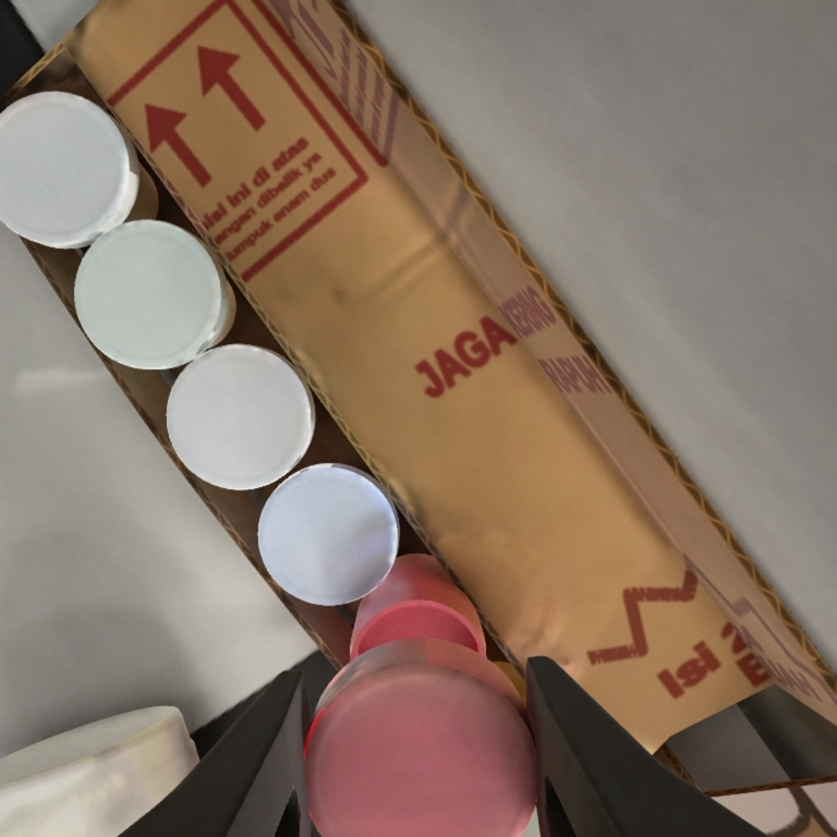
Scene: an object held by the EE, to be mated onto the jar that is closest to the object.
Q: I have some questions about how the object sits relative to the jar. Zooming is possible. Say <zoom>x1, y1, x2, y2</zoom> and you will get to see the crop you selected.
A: <zoom>250, 377, 710, 837</zoom>
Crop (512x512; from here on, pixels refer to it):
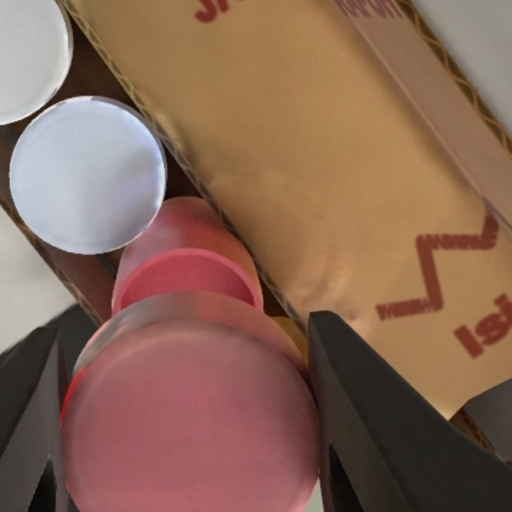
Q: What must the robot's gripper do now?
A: Tilt the object's rear end 3° towards the camera, pivoting on its leading end. Shift the object 2 mm away from the camera. Then slide it straight on.
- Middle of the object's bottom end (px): (190, 408)
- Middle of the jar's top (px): (188, 324)
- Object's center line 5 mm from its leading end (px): (190, 429)
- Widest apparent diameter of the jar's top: 155 px
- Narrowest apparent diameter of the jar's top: 150 px
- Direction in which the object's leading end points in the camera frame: [-0.01, -0.11, 0.99]
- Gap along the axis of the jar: 37 mm
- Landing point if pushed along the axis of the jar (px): (187, 310)
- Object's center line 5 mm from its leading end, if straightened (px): (191, 427)
